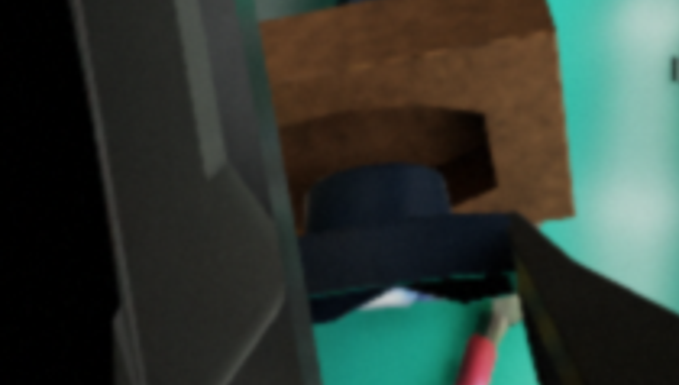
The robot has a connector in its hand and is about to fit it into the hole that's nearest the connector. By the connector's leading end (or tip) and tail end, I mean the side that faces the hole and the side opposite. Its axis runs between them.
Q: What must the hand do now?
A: Swing the connector's tail end 6 degrees left and 23 degrees to the near side, pivoting on its leading end. Move the connector 2.7 mm left and 4.4 mm to the far side. Then slide it straight in.
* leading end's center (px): [374, 182]
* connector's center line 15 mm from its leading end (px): [382, 256]
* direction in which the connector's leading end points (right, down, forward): [-0.09, -0.87, 0.48]
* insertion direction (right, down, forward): [0.01, -0.62, 0.79]
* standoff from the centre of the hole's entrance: 7.0 mm
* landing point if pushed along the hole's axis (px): [374, 157]
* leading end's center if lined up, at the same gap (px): [360, 197]
